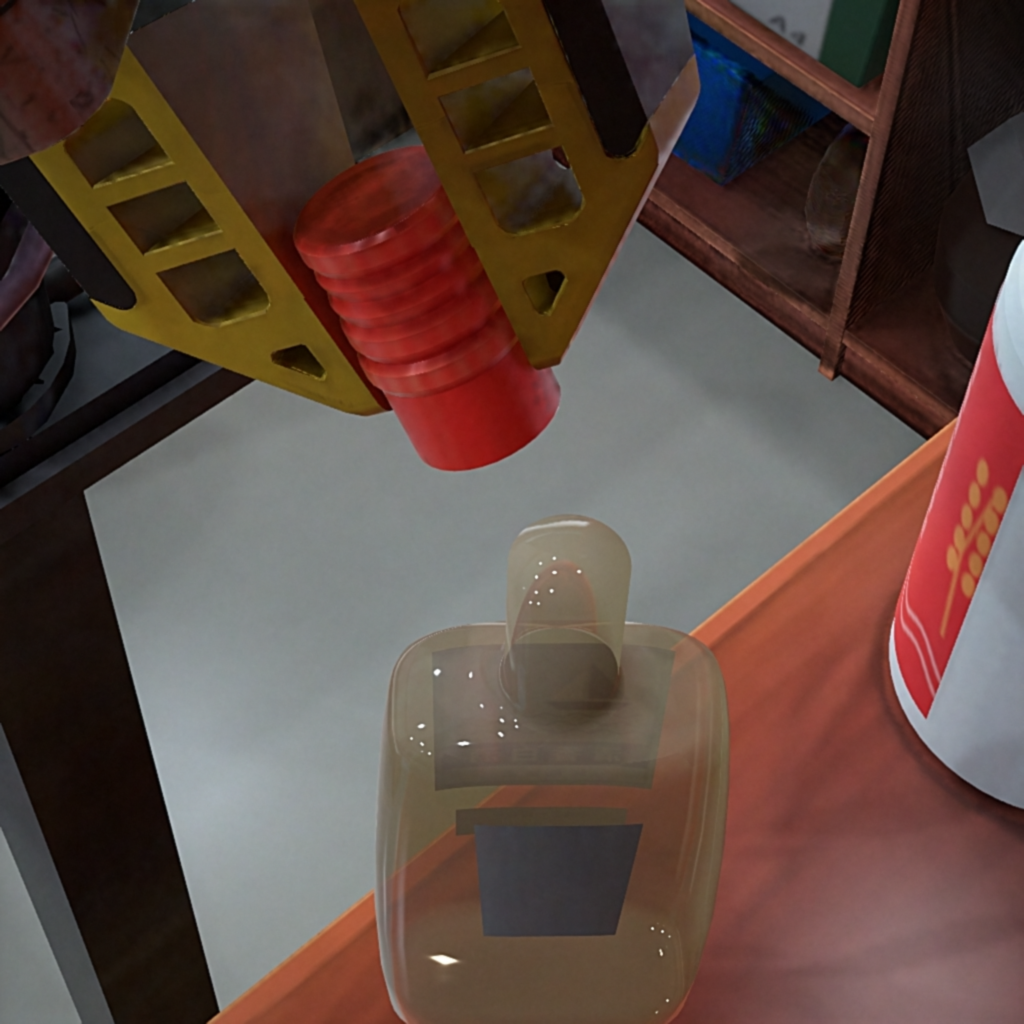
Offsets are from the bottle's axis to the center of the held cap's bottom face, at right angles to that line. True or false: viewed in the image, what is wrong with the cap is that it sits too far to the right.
False
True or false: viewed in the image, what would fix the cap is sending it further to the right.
True
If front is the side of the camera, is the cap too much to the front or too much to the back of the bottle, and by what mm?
Too much to the front, 4.1 mm.
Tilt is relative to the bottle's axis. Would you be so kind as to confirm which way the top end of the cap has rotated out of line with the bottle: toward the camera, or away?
Away
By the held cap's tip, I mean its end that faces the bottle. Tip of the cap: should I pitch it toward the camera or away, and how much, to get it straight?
Away, 15°
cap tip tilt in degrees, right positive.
25
